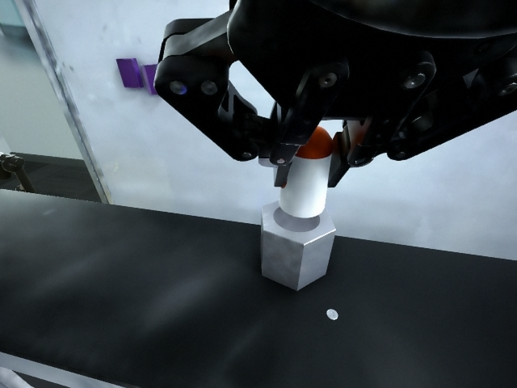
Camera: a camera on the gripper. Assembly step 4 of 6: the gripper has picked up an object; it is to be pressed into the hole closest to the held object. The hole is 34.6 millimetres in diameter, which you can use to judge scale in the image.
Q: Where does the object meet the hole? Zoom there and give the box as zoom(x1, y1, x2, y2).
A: zoom(230, 120, 380, 270)
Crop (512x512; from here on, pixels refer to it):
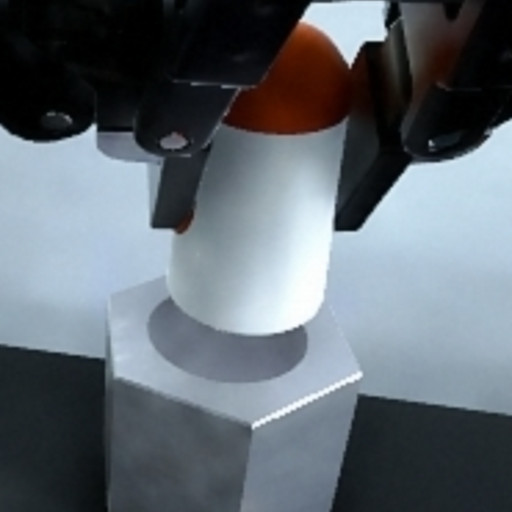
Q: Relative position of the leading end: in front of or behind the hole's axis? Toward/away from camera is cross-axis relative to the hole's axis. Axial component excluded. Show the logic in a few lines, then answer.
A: Leading end at (243, 286), hole at (226, 331)
Gap along the axis ≈ 8.3 mm
Pushed straight in, it lands at (239, 317)
Its miss has a component of 15.6 px away from the viewer
Scale that way ≈ 2.66 px/mm
Offset = 15.6 / 2.66 = 5.9 mm
=> behind
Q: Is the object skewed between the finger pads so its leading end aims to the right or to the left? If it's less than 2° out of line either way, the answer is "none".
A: none
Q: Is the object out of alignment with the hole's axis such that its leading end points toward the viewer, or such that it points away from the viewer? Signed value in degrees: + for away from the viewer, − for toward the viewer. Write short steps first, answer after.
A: If it were straight, the object would be seen about 57° from end-on
It's seen about 53° from end-on
Its upper end leans 57 - 53 = 4° toward the viewer, so its leading end points away from the viewer
=> +4
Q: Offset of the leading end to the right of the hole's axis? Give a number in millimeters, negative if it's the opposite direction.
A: +2.3
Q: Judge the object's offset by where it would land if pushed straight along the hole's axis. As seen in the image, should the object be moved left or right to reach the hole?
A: Left
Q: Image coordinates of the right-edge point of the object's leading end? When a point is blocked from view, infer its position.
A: (322, 296)
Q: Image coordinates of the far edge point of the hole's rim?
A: (232, 287)
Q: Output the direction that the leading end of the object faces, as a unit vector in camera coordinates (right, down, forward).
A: [-0.01, 0.81, 0.59]
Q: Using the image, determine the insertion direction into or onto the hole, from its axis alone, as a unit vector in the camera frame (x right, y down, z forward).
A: [-0.01, 0.85, 0.53]
